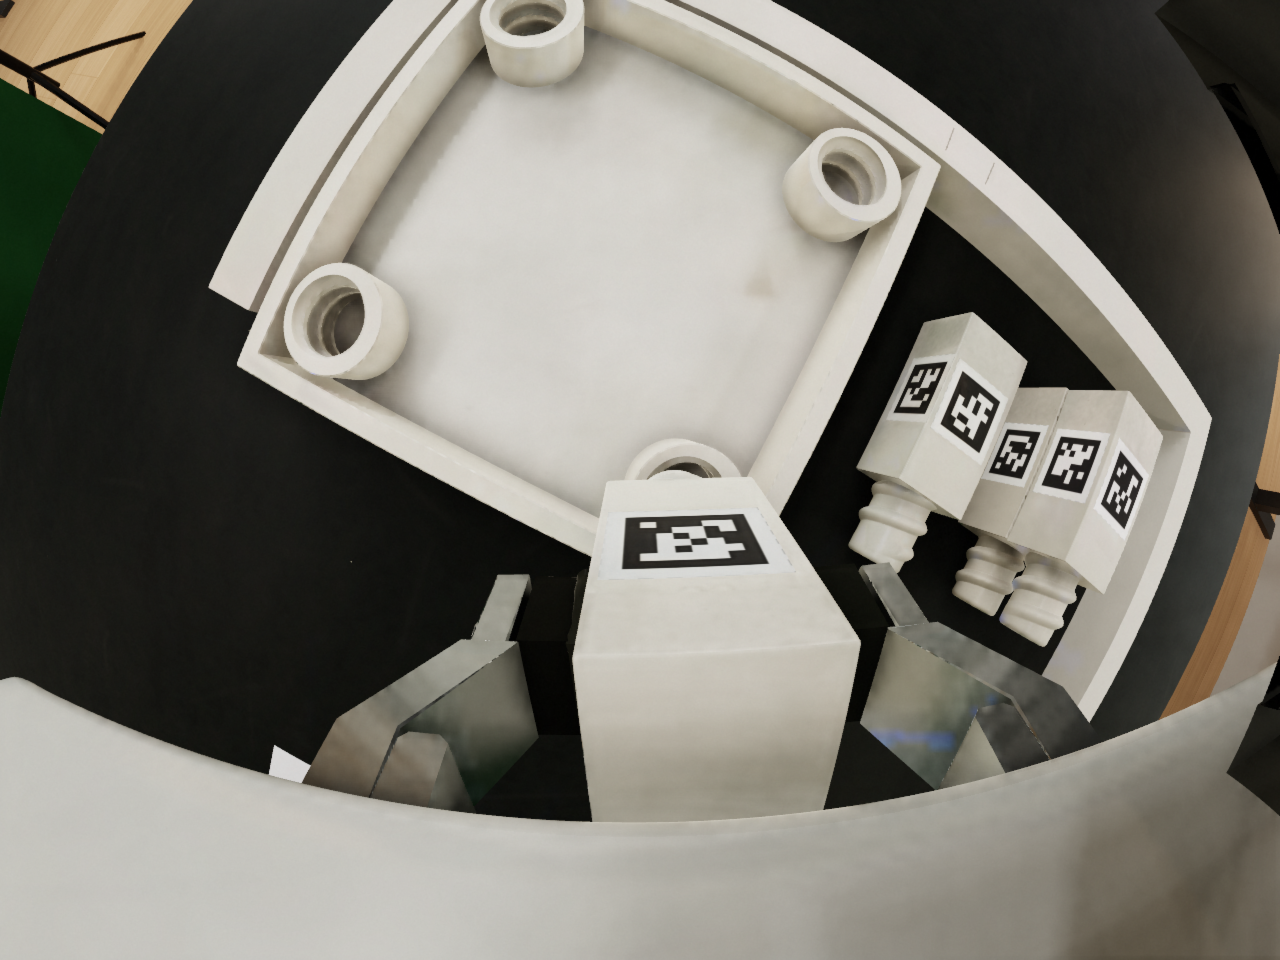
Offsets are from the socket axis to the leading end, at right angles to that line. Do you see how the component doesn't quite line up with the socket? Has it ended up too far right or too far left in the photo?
It's ended up too far left.
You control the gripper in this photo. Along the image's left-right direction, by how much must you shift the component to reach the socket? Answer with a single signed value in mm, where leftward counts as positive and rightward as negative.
-4.4 mm
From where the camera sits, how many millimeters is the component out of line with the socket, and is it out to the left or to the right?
4.4 mm, to the left
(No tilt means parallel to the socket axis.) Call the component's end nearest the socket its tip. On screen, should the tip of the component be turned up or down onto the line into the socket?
down
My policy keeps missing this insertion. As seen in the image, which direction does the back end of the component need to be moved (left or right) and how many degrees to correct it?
Right, 5 degrees
